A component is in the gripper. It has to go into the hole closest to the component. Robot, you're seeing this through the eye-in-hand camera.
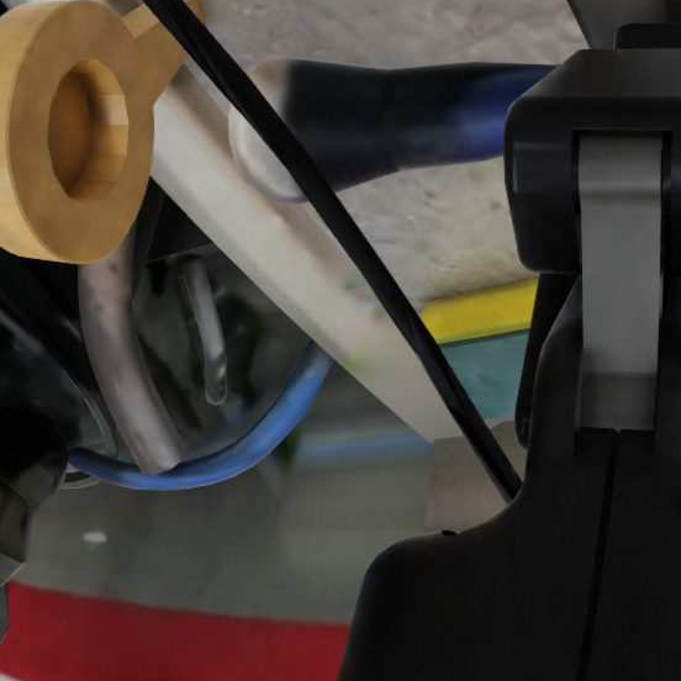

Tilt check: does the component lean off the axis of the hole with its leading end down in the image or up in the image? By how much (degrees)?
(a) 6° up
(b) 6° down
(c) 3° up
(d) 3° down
b

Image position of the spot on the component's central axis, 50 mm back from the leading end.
(430, 116)

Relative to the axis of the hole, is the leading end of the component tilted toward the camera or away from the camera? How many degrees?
Away, 4°

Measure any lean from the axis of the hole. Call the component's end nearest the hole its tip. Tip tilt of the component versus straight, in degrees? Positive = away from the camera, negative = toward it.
+4°

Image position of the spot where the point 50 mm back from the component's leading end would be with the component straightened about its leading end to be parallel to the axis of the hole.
(434, 138)

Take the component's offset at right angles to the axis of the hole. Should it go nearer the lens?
Yes

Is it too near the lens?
No

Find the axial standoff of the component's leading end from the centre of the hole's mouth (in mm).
46 mm

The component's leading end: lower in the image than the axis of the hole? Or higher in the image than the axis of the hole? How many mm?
Higher, 1 mm

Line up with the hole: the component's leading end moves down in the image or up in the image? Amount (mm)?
Down, 1 mm

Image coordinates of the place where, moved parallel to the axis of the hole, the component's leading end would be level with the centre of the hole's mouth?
(113, 130)

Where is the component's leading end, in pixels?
(254, 134)
